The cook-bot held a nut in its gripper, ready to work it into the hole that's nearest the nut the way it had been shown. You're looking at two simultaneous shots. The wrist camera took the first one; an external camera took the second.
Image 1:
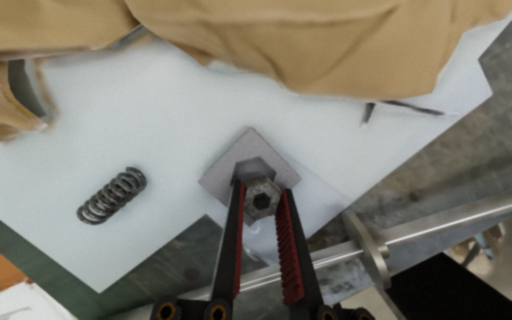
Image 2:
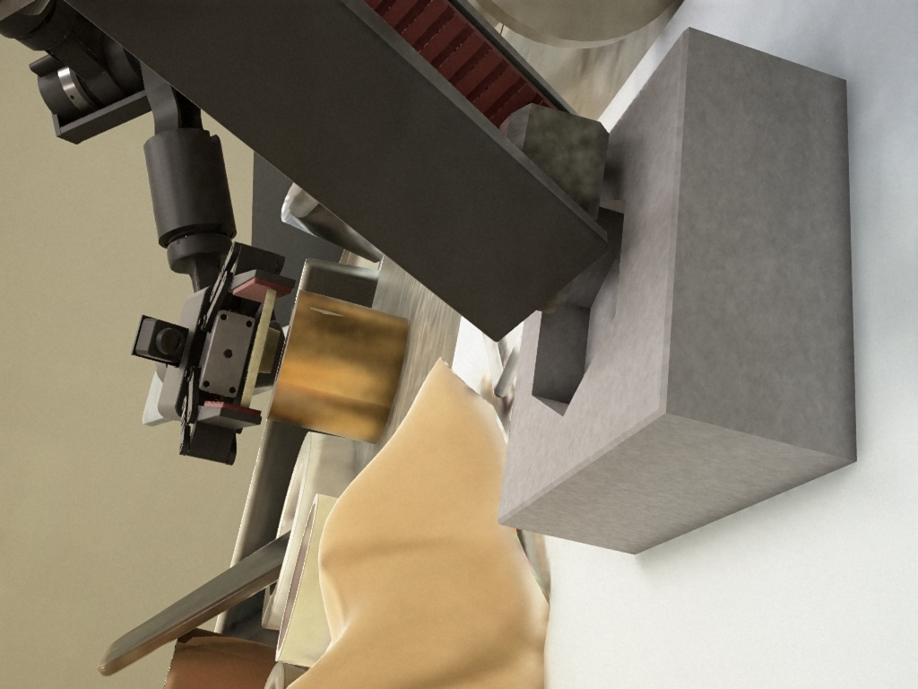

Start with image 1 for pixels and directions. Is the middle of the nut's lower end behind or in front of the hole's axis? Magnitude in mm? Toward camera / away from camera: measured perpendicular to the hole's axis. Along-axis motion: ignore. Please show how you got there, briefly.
Image 1: leading end at (258,193), hole at (253,178)
Image 2: leading end at (576,223), hole at (575,304)
Let g be the gap along the axis, d the offset away from image 1's camera, and s the offset to the right in image 1
s ≈ 3.2 mm
In image 1 it looks 12.6 mm out along the axis: 0.34 g + 0.94 d - 0.03 s = 12.6
In image 2 it looks 3.3 mm out along the axis: 0.96 g - 0.05 d + 0.29 s = 3.3
Solving: g = 3.1 mm, d = 12.4 mm
So: Behind, 12.4 mm
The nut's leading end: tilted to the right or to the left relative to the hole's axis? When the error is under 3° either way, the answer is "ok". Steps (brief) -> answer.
Leading end at (258,193)
10 mm back along its center line: (260,198)
If it were straight, that would be at (259,199)
The difference has a component of 1.3 px to the right
At about 1.29 px/mm, that's 1.3 / 1.29 = 1.0 mm
Its rear end leans asin(1.0 / 10) = 6° that way, so its leading end points to the left
So: Left
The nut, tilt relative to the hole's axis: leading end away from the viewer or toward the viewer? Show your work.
Leading end at (258,193)
10 mm back along its center line: (260,198)
If it were straight, that would be at (259,199)
The difference has a component of 0.4 px toward the viewer
At about 1.18 px/mm, that's 0.4 / 1.18 = 0.3 mm
Its rear end leans asin(0.3 / 10) = 2° that way, so its leading end points away from the viewer
So: Away
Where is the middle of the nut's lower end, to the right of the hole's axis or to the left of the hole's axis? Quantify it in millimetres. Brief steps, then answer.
Leading end at (258,193), hole at (253,178)
Gap along the axis ≈ 3.1 mm
Pushed straight in, it lands at (258,192)
Its miss has a component of 3.8 px to the right
Scale that way ≈ 1.19 px/mm
Offset = 3.8 / 1.19 = 3.2 mm
So: Right, 3.2 mm
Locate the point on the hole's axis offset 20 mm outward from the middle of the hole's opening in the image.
(253,188)
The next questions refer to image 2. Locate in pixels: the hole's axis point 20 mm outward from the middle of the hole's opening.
(459,272)
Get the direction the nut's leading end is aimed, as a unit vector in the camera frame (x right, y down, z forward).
[0.97, 0.24, 0.09]
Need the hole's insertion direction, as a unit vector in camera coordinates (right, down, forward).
[0.95, 0.25, 0.19]
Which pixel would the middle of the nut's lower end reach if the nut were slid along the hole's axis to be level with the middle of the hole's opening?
(594,228)
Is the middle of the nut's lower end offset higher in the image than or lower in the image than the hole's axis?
Higher
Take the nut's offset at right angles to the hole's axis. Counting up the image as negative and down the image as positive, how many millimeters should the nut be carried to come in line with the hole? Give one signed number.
+12.7 mm
